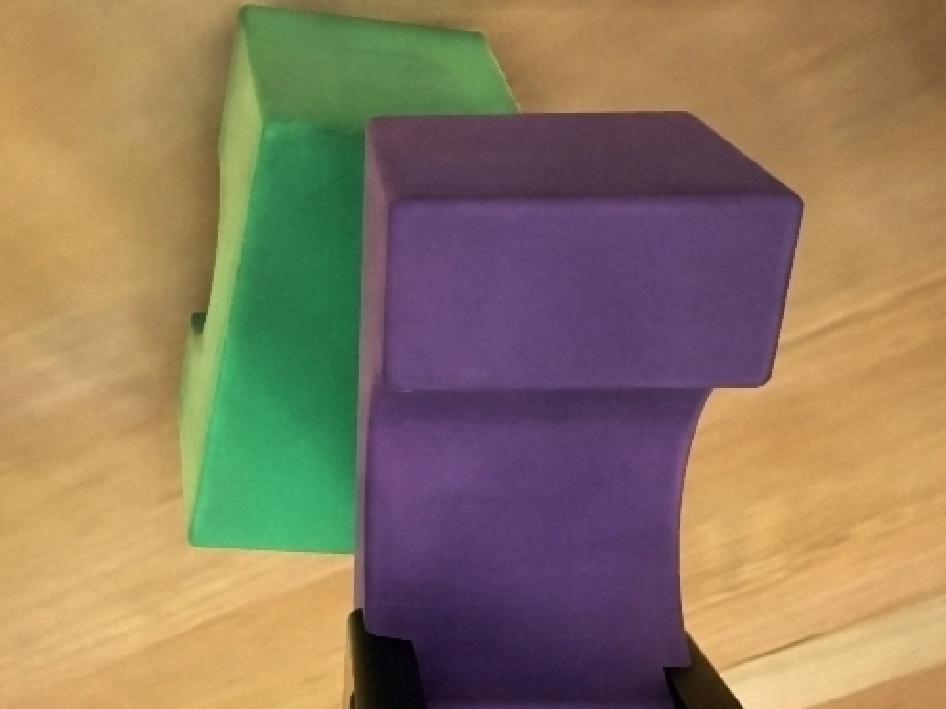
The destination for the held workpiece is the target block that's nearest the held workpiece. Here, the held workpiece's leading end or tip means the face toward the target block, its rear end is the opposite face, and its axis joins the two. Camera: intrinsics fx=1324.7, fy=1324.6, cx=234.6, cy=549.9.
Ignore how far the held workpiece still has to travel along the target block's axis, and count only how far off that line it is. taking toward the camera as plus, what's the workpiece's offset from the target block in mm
+4 mm
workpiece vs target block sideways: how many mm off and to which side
19 mm, right
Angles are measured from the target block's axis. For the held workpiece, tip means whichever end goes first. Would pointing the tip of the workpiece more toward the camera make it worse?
No
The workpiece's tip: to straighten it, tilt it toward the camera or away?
Toward, by 17°.
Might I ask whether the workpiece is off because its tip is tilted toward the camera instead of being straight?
No
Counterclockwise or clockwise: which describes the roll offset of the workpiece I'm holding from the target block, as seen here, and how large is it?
Counterclockwise, 10°.
